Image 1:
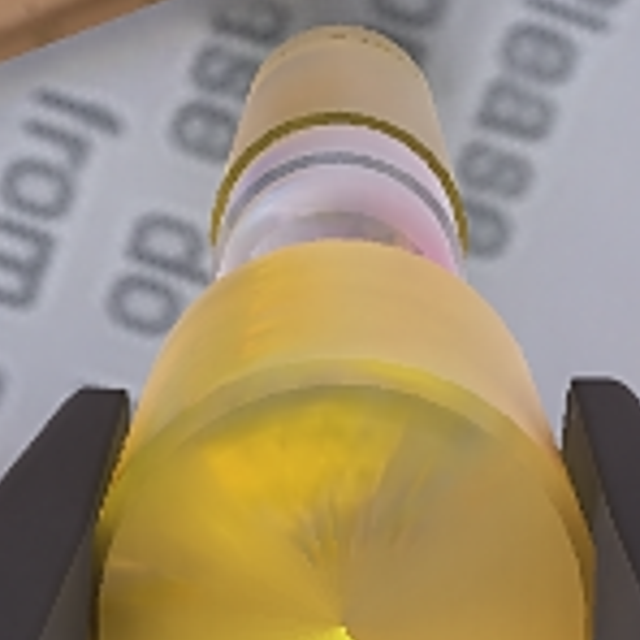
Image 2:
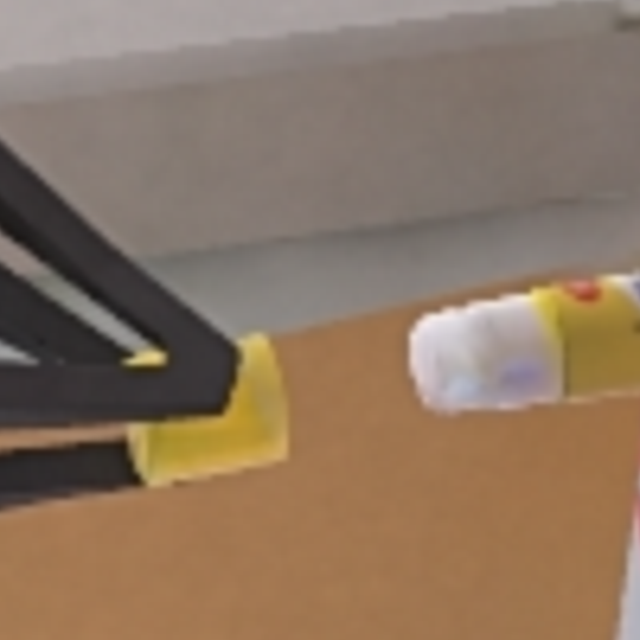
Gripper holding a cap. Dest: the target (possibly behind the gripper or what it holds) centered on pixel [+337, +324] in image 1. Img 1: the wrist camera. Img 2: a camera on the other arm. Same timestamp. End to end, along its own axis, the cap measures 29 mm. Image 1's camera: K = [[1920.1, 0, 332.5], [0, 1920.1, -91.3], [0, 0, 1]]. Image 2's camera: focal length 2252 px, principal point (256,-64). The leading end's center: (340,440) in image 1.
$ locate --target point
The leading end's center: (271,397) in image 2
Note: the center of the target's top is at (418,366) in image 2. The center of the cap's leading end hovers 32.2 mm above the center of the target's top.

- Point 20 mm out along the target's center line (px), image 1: (335,402)
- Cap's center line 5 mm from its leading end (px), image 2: (247,401)
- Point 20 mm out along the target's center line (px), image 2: (326,381)
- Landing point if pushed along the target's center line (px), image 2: (419,374)
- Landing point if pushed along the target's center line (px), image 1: (341,306)

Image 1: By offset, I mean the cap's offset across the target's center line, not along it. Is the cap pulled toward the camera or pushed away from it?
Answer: pulled

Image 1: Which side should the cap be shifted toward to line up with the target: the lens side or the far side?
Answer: the far side
